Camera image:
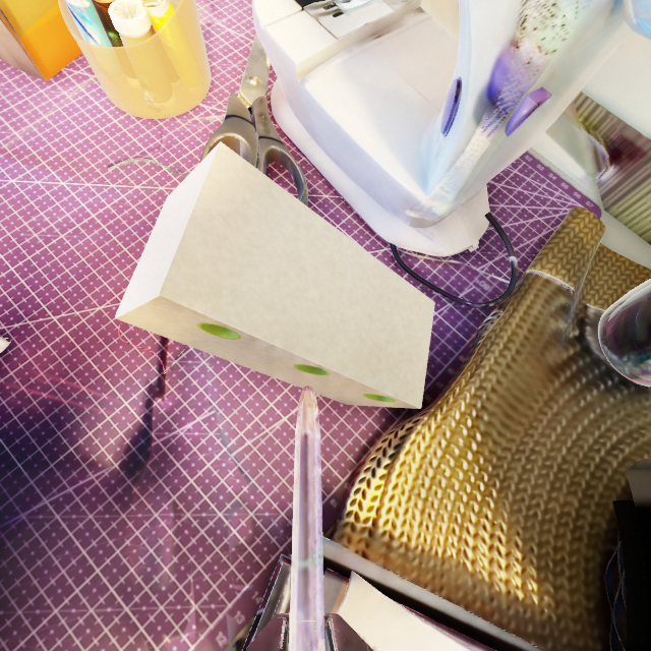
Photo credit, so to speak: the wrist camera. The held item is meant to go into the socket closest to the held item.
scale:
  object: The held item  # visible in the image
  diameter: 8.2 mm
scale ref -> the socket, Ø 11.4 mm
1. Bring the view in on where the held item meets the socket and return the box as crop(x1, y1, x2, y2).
crop(220, 300, 370, 450)
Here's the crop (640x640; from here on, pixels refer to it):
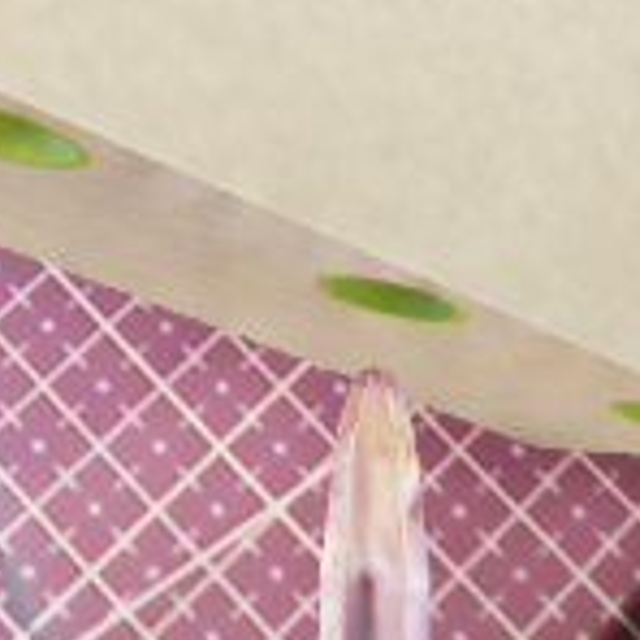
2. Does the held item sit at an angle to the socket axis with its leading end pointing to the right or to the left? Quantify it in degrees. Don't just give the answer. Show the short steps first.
Leading end at (376, 367)
10 mm back along its center line: (375, 477)
If it were straight, that would be at (347, 488)
The difference has a component of 24.2 px to the right
At about 12.45 px/mm, that's 24.2 / 12.45 = 1.9 mm
Its tail end leans asin(1.9 / 10) = 11° that way, so its leading end points to the left
Final answer: 11° left
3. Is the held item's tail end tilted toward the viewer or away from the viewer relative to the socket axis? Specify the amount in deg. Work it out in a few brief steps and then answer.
If it were straight, the held item would be seen about 80° from end-on
It's seen about 59° from end-on
Its tail end leans 80 - 59 = 21° toward the viewer, so its leading end points away from the viewer
Final answer: 21° toward
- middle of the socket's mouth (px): (392, 299)
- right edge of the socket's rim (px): (458, 315)
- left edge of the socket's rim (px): (326, 284)
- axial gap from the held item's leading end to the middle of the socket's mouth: 5.9 mm
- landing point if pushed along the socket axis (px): (391, 299)
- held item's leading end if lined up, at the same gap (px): (376, 367)
